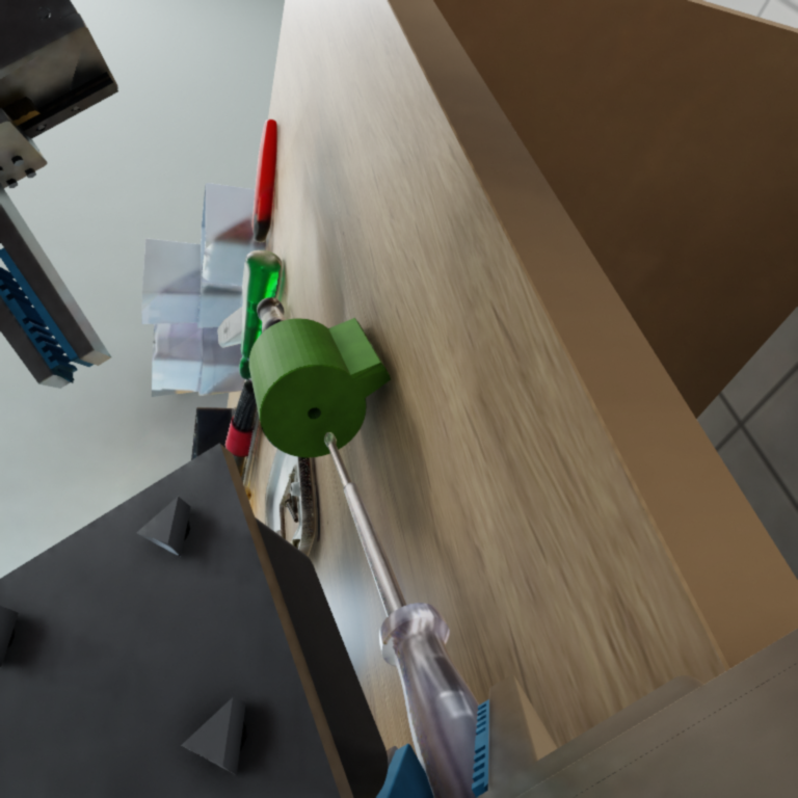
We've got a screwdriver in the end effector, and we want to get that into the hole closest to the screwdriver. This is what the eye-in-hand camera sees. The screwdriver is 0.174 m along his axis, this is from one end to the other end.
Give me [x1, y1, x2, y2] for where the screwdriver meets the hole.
[280, 390, 390, 500]
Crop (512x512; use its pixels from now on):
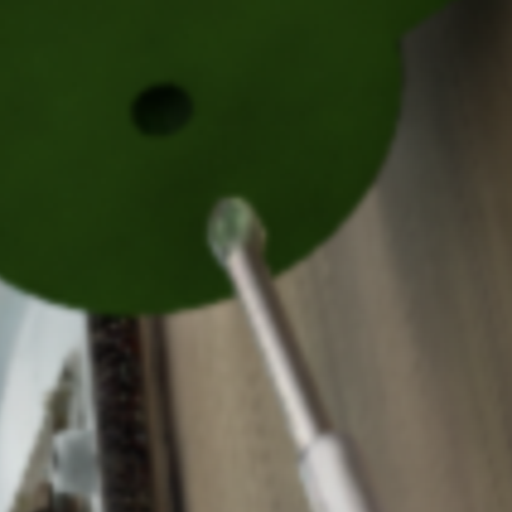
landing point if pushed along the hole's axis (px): (202, 138)
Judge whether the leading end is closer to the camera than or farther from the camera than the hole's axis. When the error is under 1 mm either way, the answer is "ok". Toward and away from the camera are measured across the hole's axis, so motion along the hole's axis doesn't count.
farther
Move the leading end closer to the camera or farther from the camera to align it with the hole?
closer
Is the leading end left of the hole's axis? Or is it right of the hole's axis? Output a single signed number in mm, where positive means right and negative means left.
2.3
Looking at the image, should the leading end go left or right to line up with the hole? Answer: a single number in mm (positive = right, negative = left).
-2.3
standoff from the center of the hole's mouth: 11.9 mm
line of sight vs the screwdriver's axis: 34°
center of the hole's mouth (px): (162, 110)
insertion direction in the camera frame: [-0.28, -0.48, 0.83]
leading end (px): (229, 214)
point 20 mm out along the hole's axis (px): (206, 241)
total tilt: 1°
